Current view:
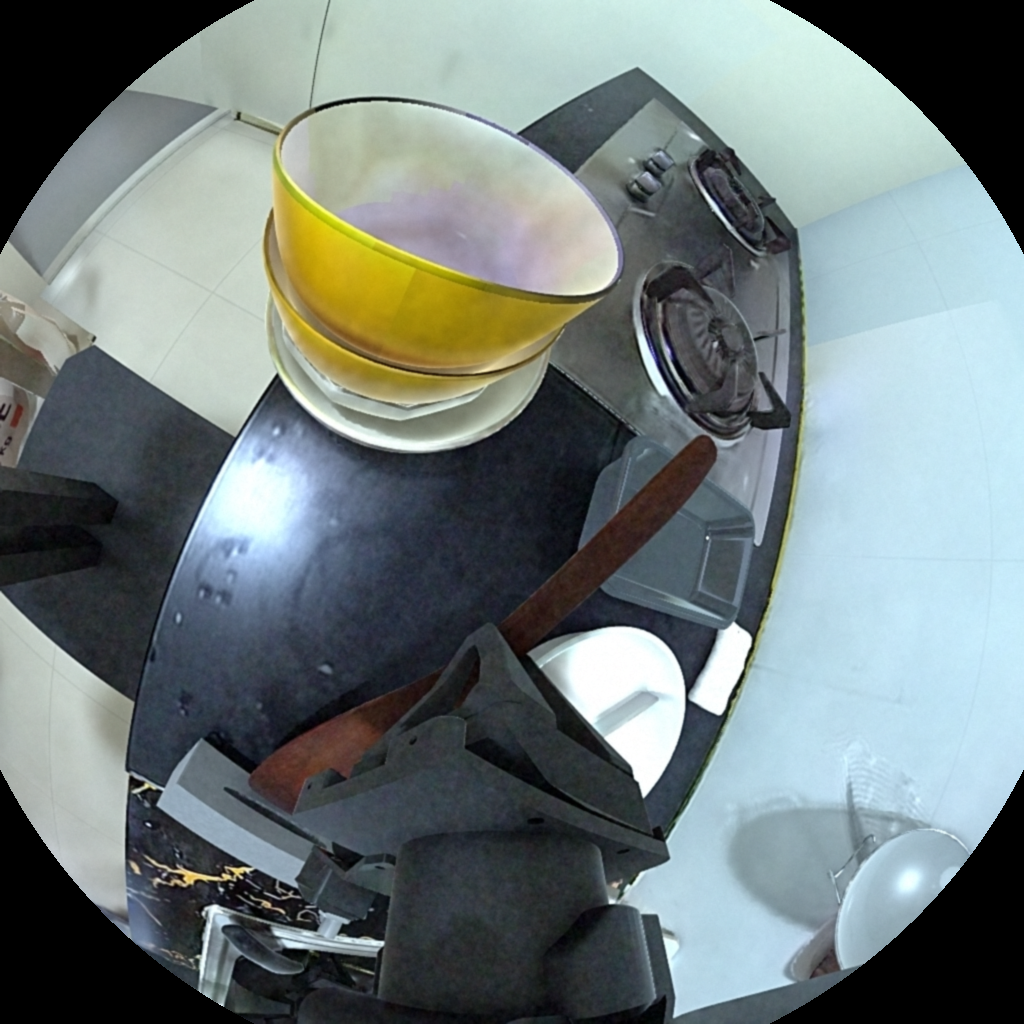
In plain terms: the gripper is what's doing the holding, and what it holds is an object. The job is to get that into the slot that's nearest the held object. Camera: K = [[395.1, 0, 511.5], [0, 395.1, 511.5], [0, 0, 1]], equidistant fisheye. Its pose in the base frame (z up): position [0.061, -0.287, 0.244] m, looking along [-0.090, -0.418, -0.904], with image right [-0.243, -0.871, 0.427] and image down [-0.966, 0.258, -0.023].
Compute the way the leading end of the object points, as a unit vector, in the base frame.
[-0.48, 0.82, -0.30]

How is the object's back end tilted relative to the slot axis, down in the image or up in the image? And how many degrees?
Up, 1°

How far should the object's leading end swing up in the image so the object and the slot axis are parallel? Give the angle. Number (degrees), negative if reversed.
1

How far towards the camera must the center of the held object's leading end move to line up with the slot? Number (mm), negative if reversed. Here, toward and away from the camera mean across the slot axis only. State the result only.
4.2

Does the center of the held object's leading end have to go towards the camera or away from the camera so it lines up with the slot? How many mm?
Towards, 4.2 mm

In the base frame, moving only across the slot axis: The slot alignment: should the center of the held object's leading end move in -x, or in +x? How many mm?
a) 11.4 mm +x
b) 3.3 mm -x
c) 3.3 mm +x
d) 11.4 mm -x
c

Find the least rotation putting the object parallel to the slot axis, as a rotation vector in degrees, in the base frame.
[0, 0, -1]

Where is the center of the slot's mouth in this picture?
[277, 817]

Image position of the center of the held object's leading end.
[289, 814]

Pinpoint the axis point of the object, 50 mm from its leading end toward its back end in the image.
[332, 785]

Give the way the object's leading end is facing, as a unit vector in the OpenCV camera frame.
[-0.73, 0.68, -0.03]

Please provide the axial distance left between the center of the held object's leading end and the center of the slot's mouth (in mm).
8.6 mm

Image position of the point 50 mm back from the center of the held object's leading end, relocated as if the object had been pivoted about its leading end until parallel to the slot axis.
[333, 786]

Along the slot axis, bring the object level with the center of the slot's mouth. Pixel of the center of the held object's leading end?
[283, 818]
